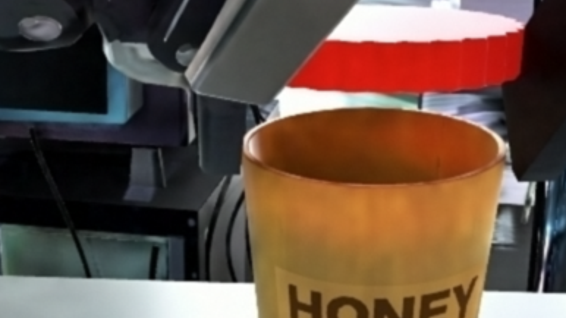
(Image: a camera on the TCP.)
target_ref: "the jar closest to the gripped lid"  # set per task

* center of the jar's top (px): [370, 140]
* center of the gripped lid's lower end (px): [369, 66]
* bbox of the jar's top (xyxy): [238, 105, 507, 186]
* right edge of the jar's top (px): [507, 144]
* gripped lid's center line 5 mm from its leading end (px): [370, 36]
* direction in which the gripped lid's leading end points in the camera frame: [0.01, 0.95, 0.31]
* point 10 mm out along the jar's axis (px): [372, 84]
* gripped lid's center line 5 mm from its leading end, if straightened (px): [370, 37]
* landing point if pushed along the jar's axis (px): [366, 134]
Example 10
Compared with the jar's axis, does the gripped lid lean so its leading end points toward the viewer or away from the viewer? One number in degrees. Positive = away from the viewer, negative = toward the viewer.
-4
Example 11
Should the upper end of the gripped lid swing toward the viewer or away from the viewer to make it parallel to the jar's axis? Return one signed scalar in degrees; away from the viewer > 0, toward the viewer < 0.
-4
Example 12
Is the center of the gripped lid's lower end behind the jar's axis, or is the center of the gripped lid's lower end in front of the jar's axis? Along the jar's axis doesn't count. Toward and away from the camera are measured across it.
behind
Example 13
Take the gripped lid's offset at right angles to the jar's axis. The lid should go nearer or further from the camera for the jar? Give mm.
Nearer, 3.6 mm.
